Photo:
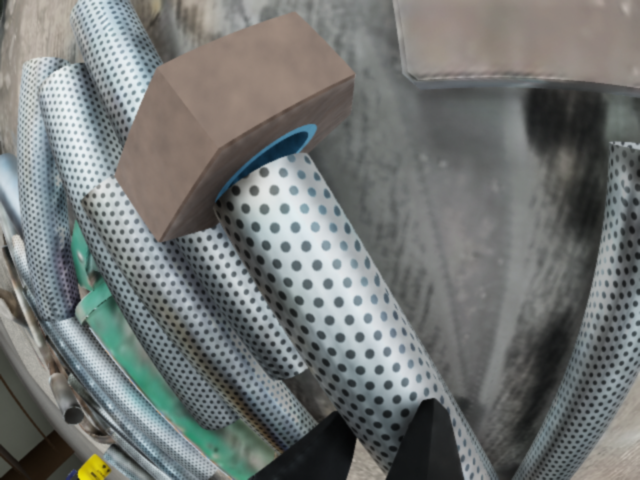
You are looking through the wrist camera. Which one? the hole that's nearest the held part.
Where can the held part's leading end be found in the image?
[261, 184]

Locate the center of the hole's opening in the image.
[266, 166]

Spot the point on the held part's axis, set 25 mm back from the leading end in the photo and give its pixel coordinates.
[304, 256]

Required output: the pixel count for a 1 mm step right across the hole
3.1

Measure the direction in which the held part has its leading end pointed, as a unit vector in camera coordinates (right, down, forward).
[-0.51, -0.86, 0.00]

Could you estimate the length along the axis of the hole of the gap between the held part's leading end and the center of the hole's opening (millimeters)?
5

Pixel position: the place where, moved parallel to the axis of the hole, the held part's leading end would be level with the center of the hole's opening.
[252, 172]

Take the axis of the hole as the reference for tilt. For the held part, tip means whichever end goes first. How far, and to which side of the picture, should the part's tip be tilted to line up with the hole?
8° to the left

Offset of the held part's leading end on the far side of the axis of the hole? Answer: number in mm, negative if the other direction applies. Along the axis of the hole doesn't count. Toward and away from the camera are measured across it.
-6

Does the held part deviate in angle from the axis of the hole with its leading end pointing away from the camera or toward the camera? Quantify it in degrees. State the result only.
4° away

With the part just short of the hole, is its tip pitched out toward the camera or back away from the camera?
Back away from the camera
